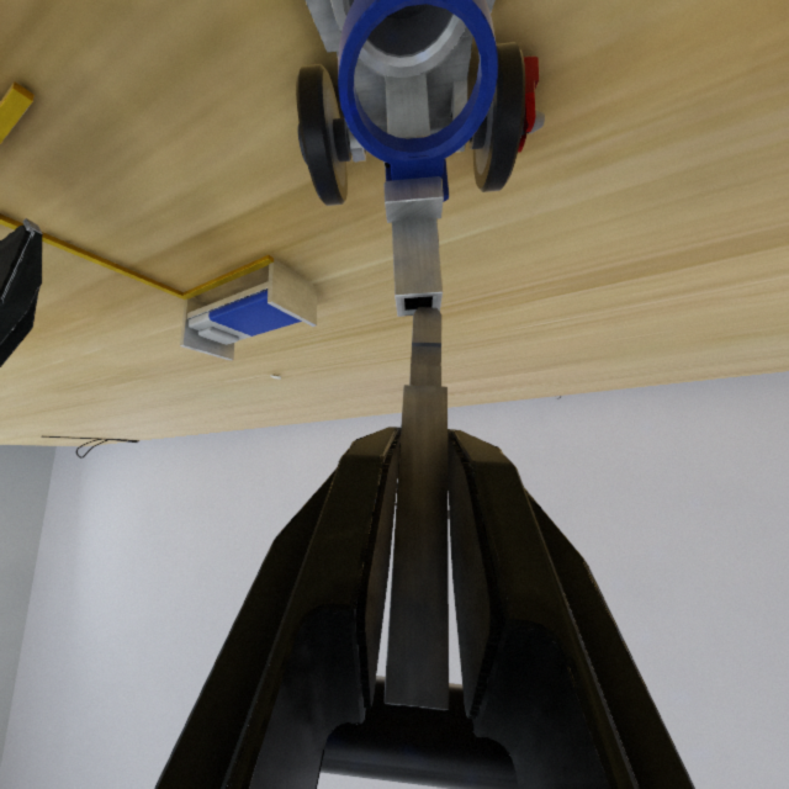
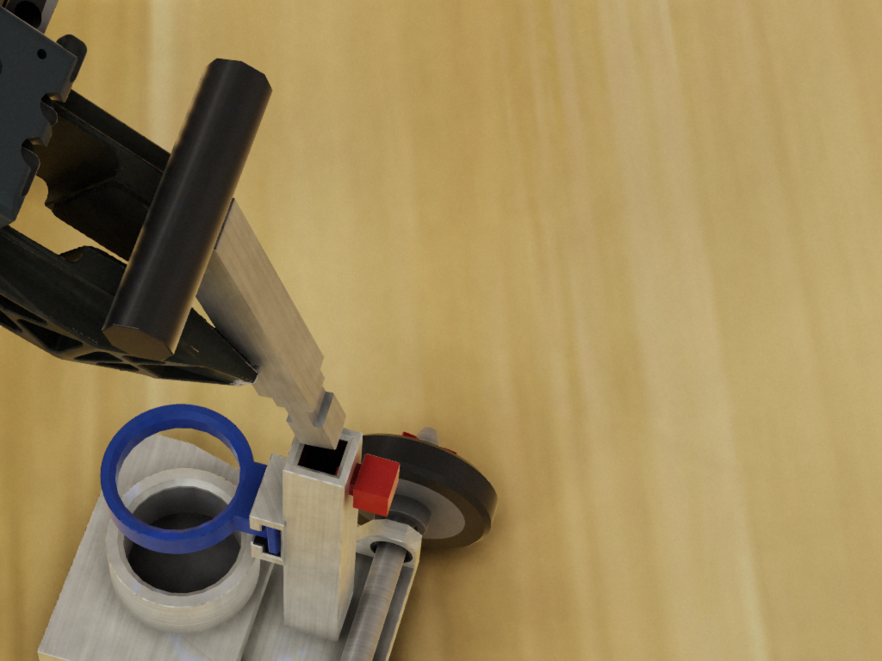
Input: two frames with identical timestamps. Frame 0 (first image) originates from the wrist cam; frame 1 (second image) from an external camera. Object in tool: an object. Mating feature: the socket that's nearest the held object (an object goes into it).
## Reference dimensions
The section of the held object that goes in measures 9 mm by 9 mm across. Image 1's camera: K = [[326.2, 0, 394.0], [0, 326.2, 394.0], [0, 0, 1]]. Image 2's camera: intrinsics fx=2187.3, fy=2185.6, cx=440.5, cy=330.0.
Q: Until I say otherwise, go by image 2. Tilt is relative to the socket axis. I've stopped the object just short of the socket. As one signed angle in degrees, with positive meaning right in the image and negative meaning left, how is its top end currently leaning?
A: -16°
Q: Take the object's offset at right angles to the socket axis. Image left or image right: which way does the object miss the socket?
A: Image right
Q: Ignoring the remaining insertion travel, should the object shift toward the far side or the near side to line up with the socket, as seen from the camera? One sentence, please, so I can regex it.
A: It should shift toward the near side.
